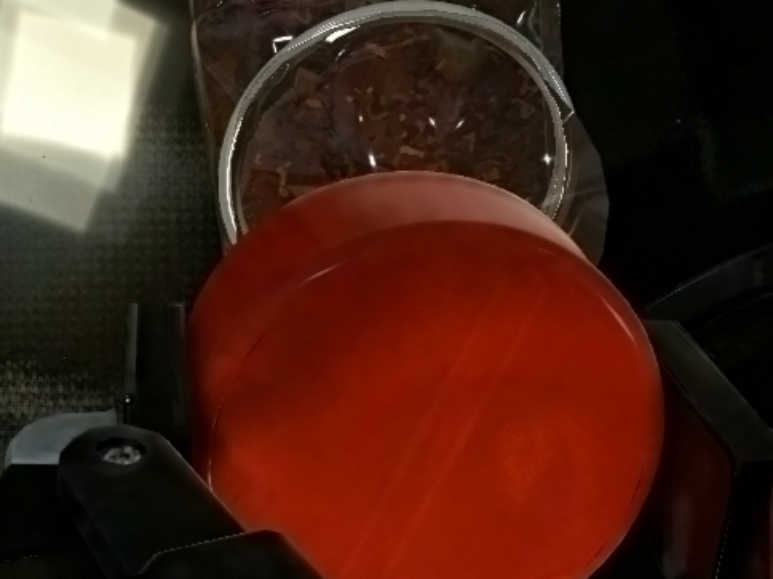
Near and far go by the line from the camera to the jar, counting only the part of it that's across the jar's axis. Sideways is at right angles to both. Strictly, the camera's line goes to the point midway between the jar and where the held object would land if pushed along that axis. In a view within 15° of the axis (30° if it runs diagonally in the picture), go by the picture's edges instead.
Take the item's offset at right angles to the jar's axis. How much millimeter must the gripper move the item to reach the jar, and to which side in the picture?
10 mm to the right
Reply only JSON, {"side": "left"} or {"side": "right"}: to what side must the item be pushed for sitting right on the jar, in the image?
{"side": "right"}
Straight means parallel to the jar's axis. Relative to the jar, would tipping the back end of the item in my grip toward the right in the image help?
No
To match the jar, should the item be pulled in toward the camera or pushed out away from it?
Pulled in
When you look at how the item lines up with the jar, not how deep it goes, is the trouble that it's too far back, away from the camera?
Yes
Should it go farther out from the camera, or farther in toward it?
Farther in toward the camera, 10 mm.
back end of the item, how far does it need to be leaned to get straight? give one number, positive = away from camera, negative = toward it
+5°
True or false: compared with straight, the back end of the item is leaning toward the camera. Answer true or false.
true
